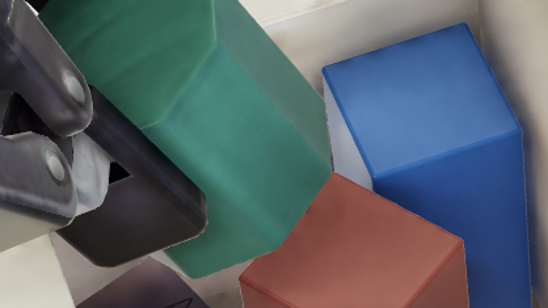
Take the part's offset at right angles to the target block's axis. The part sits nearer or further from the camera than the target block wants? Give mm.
Nearer, 8.6 mm.
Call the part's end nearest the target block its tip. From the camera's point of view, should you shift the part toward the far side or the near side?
The far side
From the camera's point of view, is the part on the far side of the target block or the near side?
The near side
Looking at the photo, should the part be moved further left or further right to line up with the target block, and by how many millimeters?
Further right, 18.6 mm
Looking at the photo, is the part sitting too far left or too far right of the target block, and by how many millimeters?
Too far left, 18.6 mm
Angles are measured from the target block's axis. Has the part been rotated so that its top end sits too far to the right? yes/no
no
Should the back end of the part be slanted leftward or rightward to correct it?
It should be slanted rightward.
